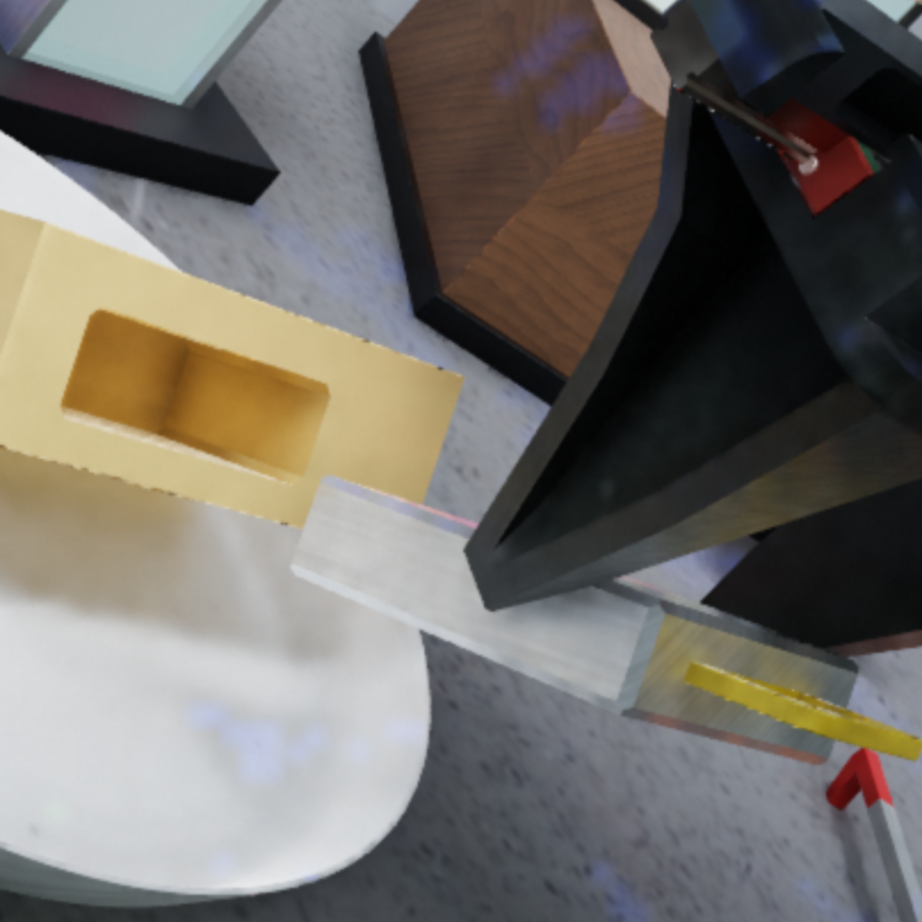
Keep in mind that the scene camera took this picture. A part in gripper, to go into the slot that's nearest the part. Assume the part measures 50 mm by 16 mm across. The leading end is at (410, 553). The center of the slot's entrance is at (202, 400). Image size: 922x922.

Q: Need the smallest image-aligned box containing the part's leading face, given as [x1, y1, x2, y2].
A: [282, 470, 526, 629]

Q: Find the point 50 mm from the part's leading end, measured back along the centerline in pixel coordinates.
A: (643, 646)

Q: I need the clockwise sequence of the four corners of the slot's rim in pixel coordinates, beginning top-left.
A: (93, 303), (333, 386), (300, 487), (56, 416)

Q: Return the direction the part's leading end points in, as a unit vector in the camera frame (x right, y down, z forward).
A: [-0.66, -0.22, 0.72]

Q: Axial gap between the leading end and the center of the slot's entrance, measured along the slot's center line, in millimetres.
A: 21.9 mm

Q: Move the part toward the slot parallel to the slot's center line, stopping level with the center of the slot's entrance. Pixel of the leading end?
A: (320, 519)

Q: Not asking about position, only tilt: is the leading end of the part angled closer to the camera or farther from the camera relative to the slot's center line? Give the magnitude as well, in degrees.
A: Farther, 1°

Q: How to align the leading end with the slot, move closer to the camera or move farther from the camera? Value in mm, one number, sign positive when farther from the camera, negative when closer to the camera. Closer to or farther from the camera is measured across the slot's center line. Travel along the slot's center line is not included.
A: -32.9

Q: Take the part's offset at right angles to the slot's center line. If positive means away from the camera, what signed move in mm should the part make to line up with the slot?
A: -32.9 mm
